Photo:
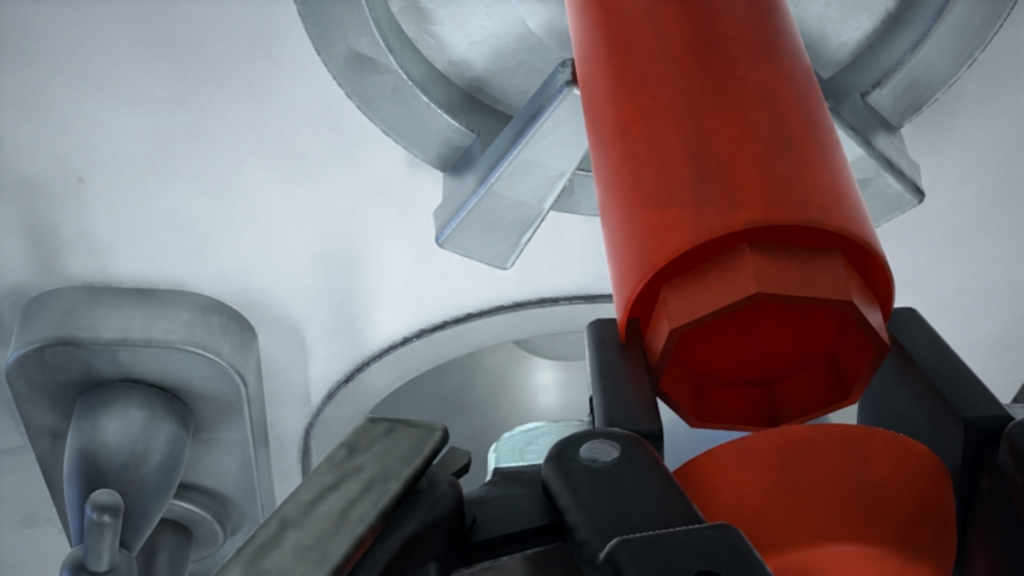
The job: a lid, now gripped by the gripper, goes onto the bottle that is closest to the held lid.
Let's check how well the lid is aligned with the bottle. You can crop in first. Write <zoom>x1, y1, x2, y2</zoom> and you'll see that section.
<zoom>490, 56, 1010, 576</zoom>
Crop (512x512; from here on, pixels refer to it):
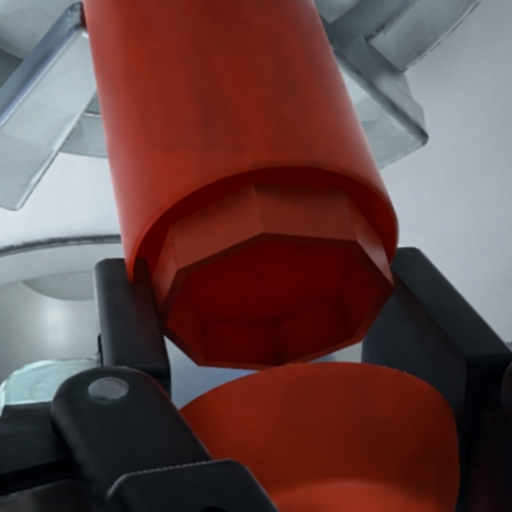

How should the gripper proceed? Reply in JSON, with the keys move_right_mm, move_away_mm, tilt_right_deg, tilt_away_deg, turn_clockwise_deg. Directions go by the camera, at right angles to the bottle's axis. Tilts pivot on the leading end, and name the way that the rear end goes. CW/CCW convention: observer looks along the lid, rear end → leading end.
{"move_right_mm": 0.2, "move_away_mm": -5.2, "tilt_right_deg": 0, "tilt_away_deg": 1, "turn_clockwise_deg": 0}
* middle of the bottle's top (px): x=273, y=307
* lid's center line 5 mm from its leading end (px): x=306, y=484
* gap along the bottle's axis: 16.6 mm
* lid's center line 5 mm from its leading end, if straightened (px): x=306, y=484
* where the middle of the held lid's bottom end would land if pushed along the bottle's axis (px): x=276, y=331
